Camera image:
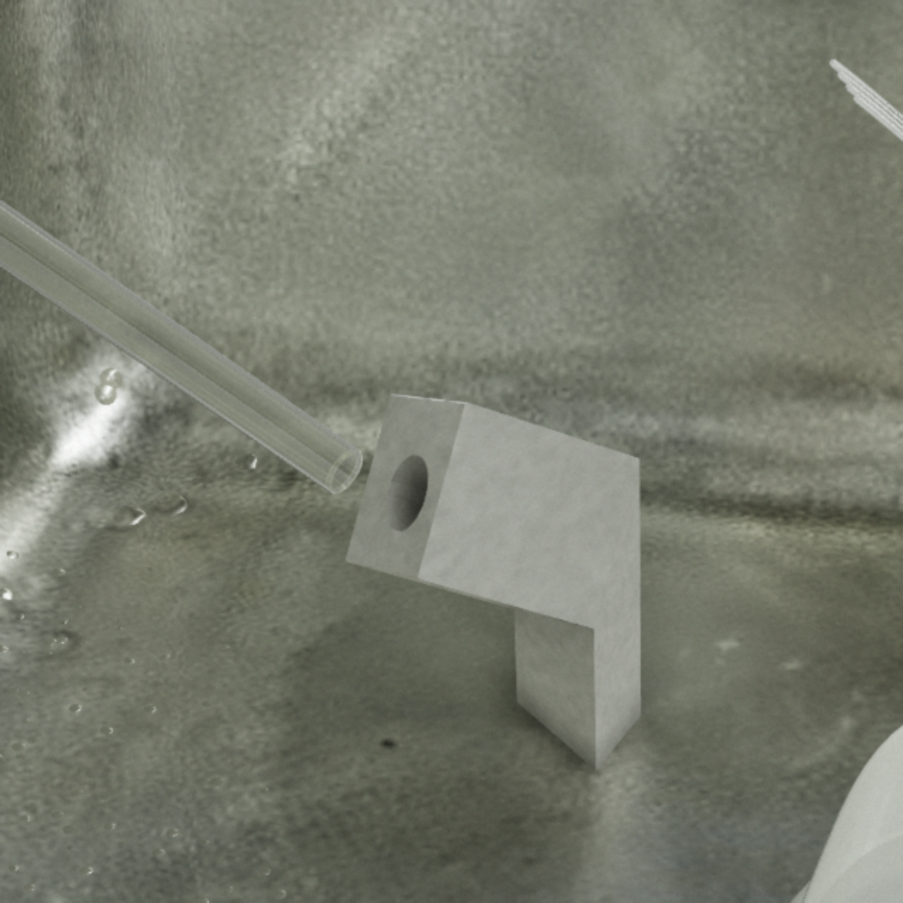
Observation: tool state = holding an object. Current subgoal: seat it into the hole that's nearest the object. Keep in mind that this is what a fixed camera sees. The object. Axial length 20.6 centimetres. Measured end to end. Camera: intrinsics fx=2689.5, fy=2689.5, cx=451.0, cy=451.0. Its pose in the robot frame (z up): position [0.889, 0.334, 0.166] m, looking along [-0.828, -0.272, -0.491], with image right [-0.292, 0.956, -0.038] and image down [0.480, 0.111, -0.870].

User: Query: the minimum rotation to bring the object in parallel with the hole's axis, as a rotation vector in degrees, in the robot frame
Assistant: [10, 11, 5]
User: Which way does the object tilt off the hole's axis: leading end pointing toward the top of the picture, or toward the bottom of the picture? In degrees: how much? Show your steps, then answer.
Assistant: Leading end at x=346, y=472
50 mm back along its center line: x=145, y=333
If it were straight, that would be at x=113, y=402
The difference has a component of 74.9 px toward the top of the picture
At about 5.44 px/mm, that's 74.9 / 5.44 = 13.8 mm
Its tail end leans asin(13.8 / 50) = 16° that way, so its leading end points toward the bottom of the picture
Answer: Down, 16 deg
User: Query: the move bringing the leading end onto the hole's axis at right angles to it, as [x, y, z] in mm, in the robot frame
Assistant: [-3.0, -3.6, -1.8]
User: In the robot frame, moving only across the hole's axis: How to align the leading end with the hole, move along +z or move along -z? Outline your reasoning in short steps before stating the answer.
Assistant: Move toward the bottom of the picture ≈ 0.4 mm, along [0.56, -0.16, -0.81]
Move to the far side ≈ 5.0 mm, along [-0.65, -0.70, -0.30]
z: 0.4 × -0.81 + 5.0 × -0.3 = -1.8 mm
Answer: -z
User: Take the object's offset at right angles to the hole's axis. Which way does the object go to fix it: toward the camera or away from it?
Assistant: Away from the camera, 5.0 mm.
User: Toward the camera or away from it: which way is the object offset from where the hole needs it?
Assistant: Toward
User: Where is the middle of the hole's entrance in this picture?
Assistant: x=406, y=493
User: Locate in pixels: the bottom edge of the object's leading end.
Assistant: x=332, y=495
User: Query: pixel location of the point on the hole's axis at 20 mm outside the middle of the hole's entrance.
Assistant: x=320, y=466
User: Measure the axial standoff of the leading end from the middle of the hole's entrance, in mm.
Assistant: 16.8 mm
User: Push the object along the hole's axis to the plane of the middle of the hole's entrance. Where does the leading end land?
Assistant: x=419, y=494
